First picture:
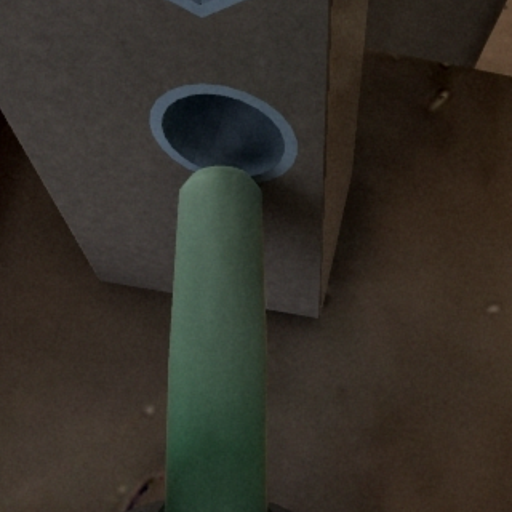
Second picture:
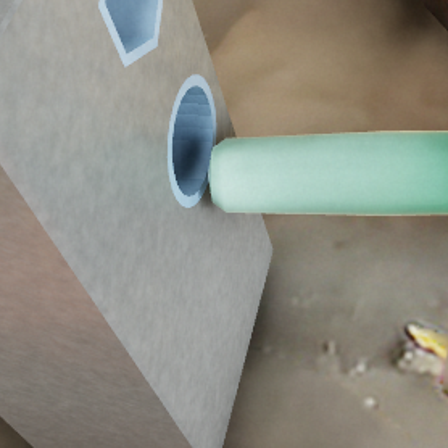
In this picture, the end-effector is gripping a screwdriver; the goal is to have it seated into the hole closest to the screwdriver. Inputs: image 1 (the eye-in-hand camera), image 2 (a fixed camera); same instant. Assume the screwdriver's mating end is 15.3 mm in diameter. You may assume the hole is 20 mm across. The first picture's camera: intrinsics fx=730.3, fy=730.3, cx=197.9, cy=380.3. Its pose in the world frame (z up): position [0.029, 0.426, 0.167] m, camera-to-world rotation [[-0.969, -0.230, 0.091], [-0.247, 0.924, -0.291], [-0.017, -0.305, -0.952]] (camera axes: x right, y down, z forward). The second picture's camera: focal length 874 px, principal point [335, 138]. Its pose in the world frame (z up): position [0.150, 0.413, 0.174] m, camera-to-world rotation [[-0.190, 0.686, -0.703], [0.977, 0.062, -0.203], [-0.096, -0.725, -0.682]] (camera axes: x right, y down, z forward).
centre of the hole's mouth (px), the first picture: [222, 138]
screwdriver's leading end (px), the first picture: [220, 174]
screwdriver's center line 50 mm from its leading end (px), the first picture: [215, 469]
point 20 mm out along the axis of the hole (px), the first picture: [191, 247]
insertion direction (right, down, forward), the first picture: [0.25, -0.92, 0.29]
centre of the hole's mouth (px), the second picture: [193, 141]
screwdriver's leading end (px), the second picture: [207, 175]
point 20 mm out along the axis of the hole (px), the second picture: [300, 148]
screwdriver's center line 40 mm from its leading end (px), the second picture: [419, 174]
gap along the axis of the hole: 1 mm
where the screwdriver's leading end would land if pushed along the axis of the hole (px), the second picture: [203, 175]
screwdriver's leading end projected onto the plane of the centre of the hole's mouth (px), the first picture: [222, 170]
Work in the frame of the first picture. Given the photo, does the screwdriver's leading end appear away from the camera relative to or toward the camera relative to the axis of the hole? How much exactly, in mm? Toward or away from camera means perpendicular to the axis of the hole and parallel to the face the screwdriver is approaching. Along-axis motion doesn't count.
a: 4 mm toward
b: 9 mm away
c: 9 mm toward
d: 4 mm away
b
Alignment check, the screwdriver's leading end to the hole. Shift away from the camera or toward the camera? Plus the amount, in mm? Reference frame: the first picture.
toward, 9 mm
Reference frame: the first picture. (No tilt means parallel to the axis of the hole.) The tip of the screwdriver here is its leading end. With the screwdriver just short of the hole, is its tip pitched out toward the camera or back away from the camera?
Out toward the camera
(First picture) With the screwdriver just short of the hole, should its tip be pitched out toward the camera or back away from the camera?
Back away from the camera
